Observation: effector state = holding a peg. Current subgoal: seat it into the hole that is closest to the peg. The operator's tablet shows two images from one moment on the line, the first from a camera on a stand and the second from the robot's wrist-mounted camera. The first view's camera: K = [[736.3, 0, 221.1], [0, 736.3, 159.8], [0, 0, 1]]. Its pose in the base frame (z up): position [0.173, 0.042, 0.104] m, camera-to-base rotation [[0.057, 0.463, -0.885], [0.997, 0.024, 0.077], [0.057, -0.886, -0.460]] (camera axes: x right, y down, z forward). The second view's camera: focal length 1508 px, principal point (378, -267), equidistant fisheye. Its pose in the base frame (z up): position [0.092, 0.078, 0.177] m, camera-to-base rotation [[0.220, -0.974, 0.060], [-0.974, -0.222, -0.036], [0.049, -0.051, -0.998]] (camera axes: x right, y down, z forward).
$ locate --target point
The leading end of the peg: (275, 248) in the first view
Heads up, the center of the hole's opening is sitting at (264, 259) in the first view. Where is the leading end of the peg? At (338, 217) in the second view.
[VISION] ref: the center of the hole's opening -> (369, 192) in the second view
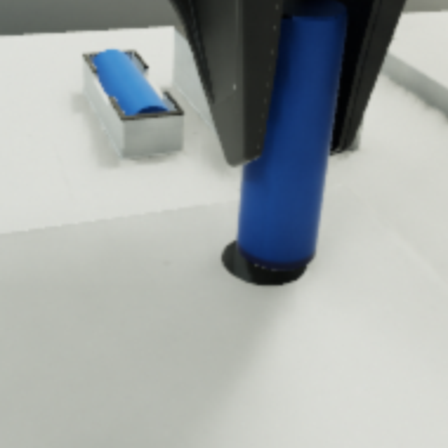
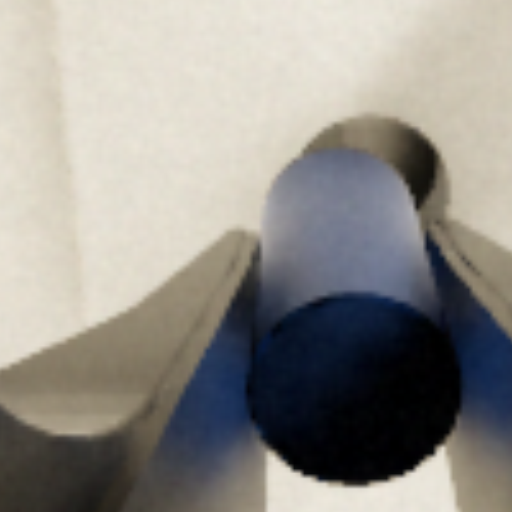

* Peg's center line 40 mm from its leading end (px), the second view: (348, 347)

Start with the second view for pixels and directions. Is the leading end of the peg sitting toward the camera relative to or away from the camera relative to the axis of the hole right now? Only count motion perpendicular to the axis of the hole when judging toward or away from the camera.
Away

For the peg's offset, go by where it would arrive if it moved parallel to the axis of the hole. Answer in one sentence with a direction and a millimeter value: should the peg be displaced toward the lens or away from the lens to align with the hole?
It should be displaced 2.2 mm toward the lens.
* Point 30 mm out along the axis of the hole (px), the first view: (278, 120)

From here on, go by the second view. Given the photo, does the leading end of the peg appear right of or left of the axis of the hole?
Left
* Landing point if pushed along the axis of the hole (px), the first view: (275, 249)
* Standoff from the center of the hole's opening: 0.3 mm
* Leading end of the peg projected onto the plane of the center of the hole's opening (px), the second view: (338, 216)
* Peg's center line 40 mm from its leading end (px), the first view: (296, 60)
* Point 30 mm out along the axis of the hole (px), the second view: (384, 278)
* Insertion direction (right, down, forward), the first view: [-0.06, 0.89, 0.46]
